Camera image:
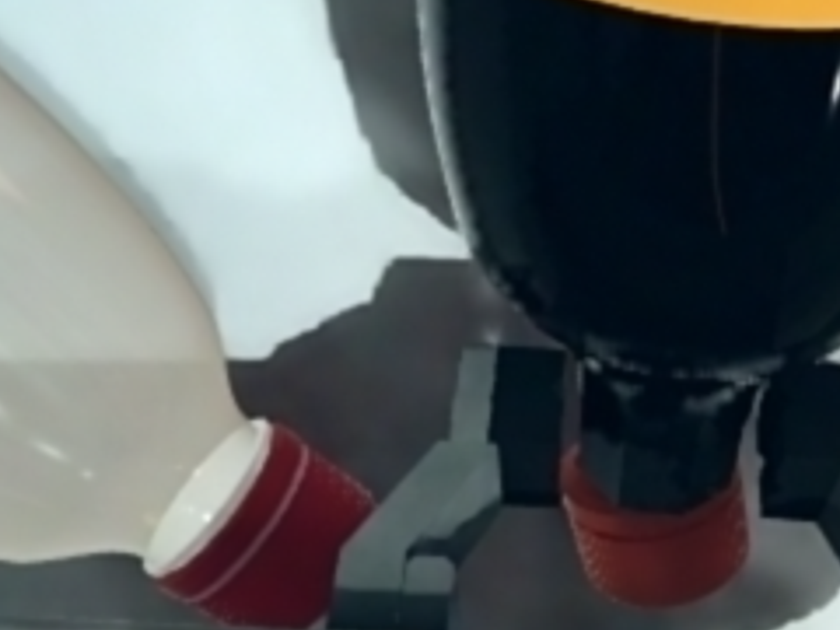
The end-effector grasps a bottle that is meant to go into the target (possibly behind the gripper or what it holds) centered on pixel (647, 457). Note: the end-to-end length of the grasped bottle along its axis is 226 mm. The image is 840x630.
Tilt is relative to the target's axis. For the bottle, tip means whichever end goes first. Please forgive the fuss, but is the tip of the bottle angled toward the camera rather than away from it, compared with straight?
No
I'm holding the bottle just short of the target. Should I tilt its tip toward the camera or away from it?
Toward the camera.
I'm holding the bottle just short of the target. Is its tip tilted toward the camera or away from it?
Away from the camera.
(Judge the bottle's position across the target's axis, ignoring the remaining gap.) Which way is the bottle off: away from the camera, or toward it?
toward
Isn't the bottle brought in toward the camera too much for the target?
Yes
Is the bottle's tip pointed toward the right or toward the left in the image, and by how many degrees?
Toward the left, 13°
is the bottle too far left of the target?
no
